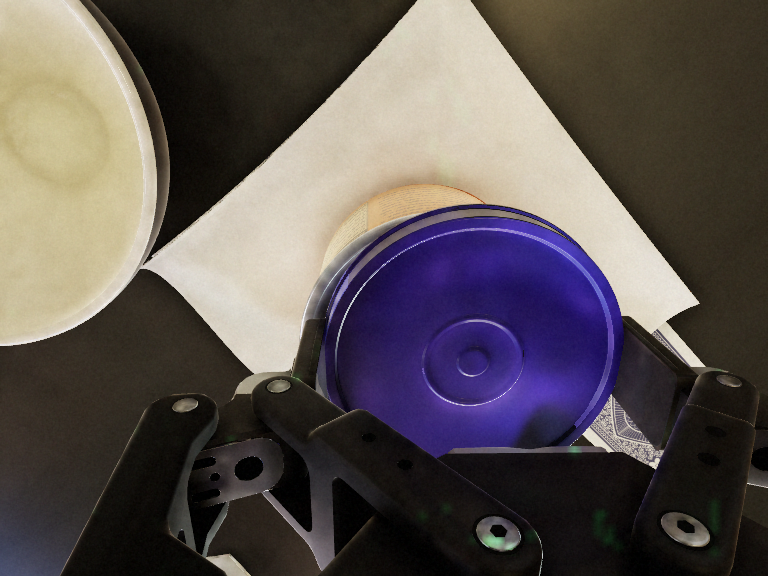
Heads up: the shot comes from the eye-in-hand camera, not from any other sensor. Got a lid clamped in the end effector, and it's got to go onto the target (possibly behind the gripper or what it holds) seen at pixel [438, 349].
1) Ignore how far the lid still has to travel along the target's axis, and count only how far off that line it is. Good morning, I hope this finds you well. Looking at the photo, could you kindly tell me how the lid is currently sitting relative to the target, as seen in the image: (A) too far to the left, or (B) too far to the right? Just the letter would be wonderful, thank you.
B
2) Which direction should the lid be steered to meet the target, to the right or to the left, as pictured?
It should be steered to the left.
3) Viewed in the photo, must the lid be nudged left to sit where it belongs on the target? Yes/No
Yes
